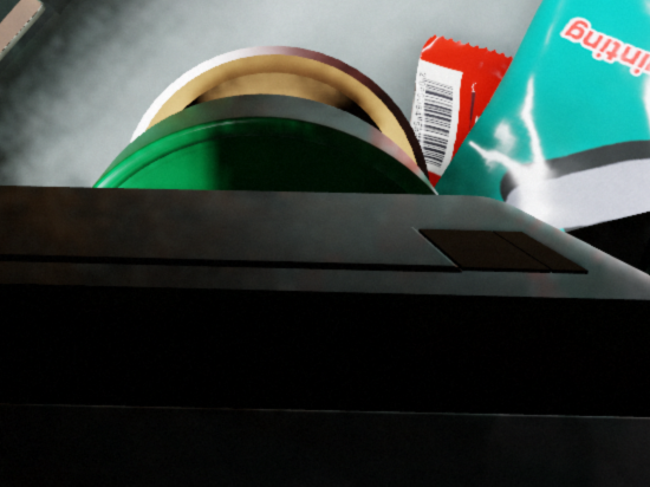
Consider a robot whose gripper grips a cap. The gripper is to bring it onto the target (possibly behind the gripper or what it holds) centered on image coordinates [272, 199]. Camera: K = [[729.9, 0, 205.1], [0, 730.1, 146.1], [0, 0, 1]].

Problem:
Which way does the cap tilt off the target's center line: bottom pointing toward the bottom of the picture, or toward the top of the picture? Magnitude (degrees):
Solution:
Unclear from this view: somewhere between 25 deg up and 49 deg down. A closer look or another angle would help.
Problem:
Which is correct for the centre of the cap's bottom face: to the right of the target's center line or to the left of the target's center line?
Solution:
Left
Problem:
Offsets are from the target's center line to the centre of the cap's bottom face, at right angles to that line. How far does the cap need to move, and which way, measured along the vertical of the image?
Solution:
15 mm toward the top
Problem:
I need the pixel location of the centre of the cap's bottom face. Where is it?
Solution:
[261, 284]
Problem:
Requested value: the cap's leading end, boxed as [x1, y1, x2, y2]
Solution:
[73, 94, 457, 454]
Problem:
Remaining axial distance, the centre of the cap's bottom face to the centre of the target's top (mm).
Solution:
Can't tell exactly when looking along the axis: roughly 6 to 21 mm. A side view would settle it.
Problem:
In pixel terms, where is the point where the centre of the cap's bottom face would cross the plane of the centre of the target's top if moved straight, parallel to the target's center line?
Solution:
[261, 278]
